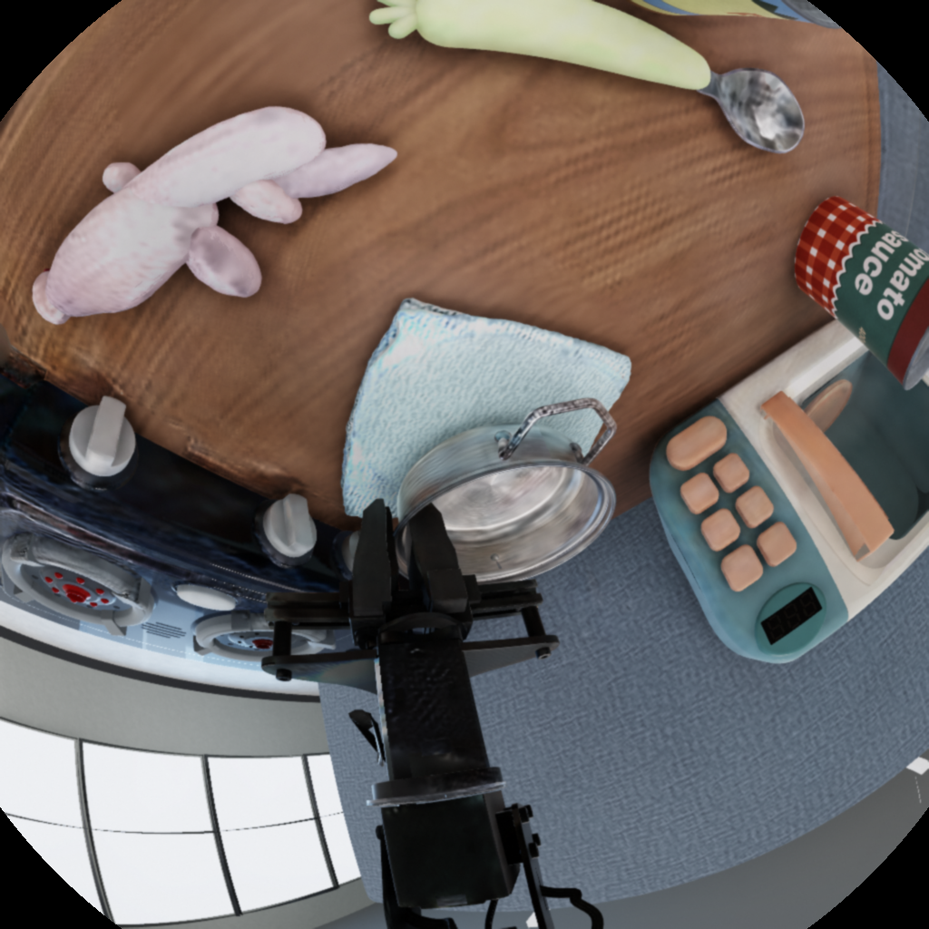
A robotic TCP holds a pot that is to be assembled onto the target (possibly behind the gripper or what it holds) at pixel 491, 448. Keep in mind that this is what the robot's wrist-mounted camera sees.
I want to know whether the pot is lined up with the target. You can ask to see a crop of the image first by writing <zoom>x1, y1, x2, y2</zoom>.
<zoom>240, 170, 810, 740</zoom>
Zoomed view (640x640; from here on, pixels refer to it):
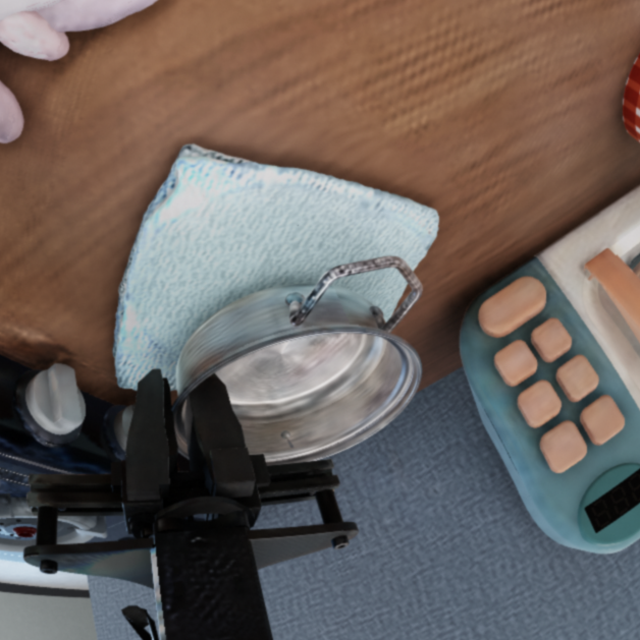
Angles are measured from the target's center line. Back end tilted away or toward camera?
toward
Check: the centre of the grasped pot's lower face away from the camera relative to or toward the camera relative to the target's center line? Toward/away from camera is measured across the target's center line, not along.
away
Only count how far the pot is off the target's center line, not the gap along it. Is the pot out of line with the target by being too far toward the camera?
No
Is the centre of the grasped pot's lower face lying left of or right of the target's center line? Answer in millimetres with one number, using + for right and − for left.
-6.7
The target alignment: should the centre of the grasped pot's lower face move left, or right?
right
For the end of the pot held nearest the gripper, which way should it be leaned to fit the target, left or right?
right
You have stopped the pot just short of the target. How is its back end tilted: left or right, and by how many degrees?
Left, 3°
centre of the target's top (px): (282, 312)
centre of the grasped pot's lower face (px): (280, 352)
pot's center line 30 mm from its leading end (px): (298, 412)
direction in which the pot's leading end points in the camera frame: [-0.19, -0.75, 0.63]
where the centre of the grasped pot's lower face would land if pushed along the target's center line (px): (275, 339)
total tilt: 4°
